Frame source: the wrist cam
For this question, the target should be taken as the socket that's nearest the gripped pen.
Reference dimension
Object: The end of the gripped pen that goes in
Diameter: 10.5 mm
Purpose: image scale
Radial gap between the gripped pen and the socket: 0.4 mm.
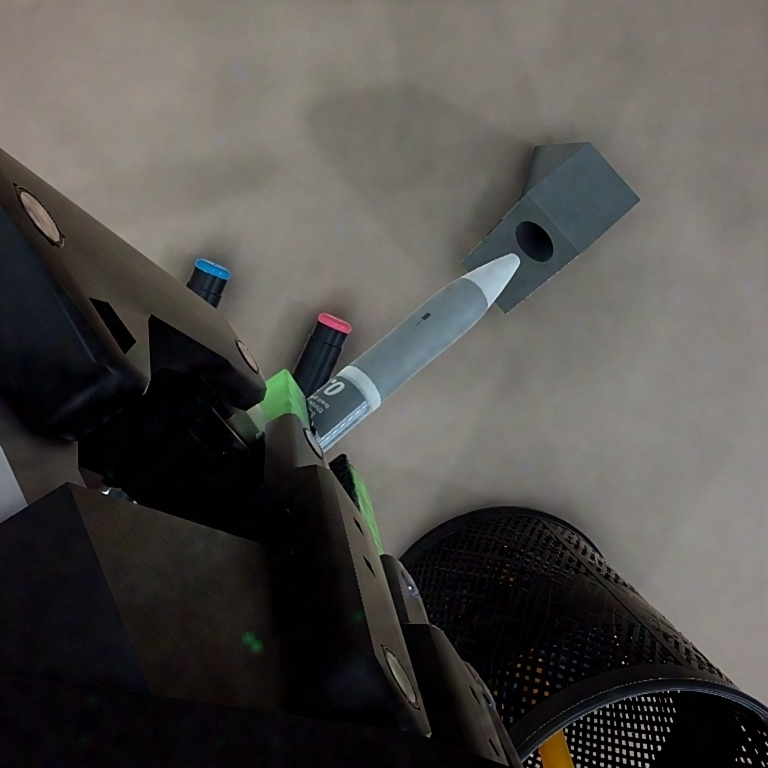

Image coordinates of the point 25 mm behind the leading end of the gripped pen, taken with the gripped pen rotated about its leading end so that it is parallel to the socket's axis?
(444, 319)
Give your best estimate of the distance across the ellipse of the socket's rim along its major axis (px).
47
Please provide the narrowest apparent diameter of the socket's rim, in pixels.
30
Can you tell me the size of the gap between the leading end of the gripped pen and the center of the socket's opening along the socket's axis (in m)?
0.010
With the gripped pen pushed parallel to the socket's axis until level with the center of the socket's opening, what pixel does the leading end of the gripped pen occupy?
(540, 236)
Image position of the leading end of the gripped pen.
(514, 259)
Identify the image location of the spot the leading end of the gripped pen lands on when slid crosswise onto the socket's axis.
(508, 263)
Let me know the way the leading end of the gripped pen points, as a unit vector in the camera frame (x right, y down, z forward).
[0.69, -0.59, 0.42]
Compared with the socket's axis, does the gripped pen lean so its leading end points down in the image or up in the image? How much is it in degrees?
0.5° down
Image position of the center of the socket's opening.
(534, 241)
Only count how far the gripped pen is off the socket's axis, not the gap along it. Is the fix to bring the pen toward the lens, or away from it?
Away from the lens, 3 mm.
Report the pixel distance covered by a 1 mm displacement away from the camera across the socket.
2.6
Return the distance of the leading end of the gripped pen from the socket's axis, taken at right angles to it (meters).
0.003
